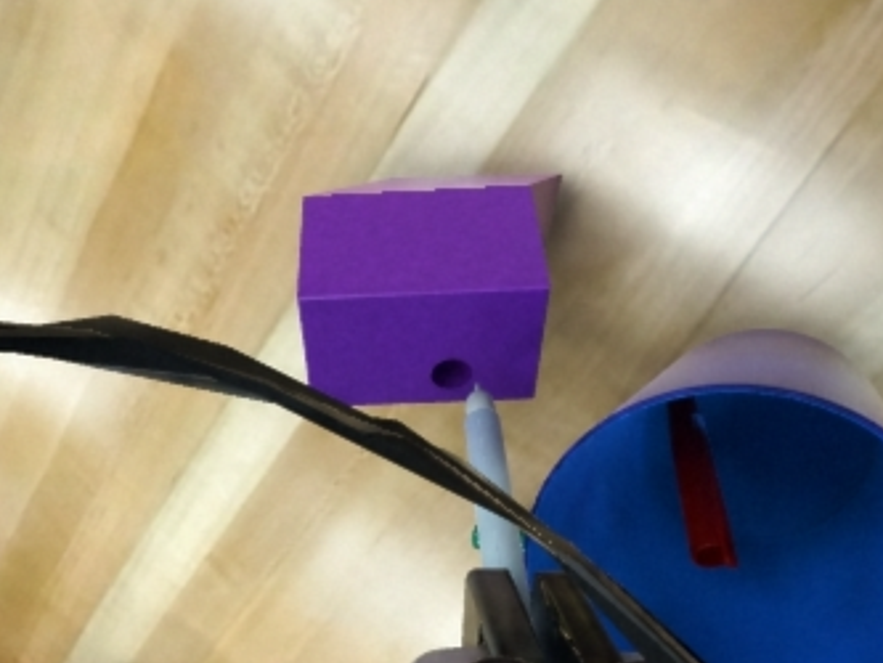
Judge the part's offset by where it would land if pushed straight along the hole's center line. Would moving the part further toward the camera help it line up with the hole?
No

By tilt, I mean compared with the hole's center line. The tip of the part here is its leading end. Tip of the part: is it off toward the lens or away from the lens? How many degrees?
Away from the lens, 7°

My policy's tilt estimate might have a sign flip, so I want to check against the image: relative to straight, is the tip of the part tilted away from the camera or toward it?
The tip is tilted away from the camera.

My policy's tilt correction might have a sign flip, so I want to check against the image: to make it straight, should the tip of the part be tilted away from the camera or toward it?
The tip should be tilted toward the camera.

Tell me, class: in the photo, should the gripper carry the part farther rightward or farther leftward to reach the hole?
It should carry it farther leftward.

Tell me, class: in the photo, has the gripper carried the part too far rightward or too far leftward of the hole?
It has carried it too far rightward.

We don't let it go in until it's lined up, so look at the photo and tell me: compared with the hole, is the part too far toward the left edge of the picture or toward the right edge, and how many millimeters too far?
Toward the right edge, 6 mm
